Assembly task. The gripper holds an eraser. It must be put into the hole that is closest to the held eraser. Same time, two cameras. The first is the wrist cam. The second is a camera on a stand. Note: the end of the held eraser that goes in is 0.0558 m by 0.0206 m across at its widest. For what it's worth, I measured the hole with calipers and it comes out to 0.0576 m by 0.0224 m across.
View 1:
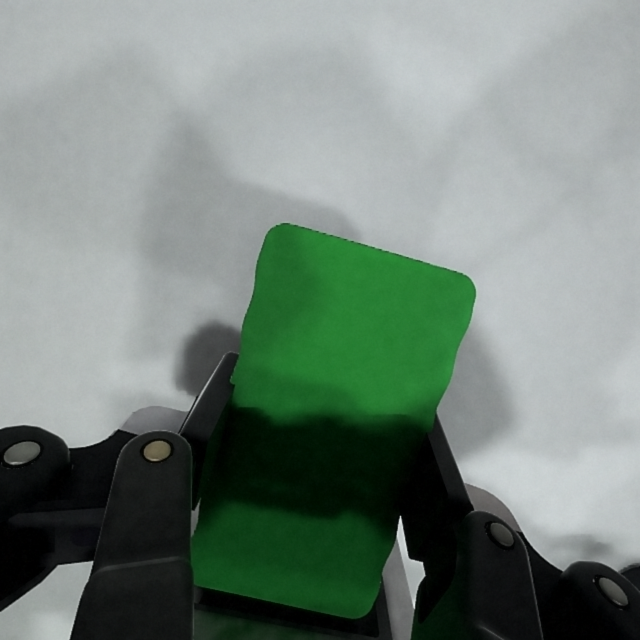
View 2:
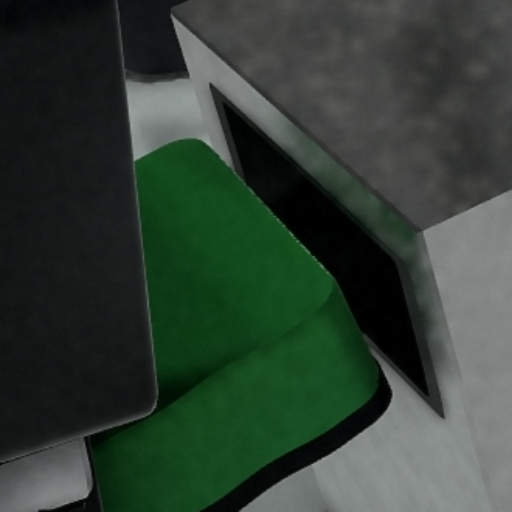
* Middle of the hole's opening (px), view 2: [322, 243]
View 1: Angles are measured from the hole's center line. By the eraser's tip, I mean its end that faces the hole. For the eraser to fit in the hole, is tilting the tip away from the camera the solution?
Yes
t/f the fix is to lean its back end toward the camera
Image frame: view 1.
true
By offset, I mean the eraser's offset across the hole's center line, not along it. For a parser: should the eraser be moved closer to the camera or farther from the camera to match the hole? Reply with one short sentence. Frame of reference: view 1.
It should be moved farther from the camera.
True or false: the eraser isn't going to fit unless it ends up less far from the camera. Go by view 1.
False
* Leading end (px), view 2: [297, 259]
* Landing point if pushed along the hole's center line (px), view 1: [274, 586]
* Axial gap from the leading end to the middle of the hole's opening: 5.2 mm
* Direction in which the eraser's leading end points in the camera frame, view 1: [-0.27, 0.96, 0.12]
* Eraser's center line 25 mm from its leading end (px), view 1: [299, 503]
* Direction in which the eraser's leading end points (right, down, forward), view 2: [0.83, -0.51, 0.21]
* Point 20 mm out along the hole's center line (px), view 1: [304, 534]
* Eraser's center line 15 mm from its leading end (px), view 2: [200, 319]
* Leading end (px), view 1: [278, 574]
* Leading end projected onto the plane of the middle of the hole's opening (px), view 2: [332, 243]
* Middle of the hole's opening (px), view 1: [289, 581]
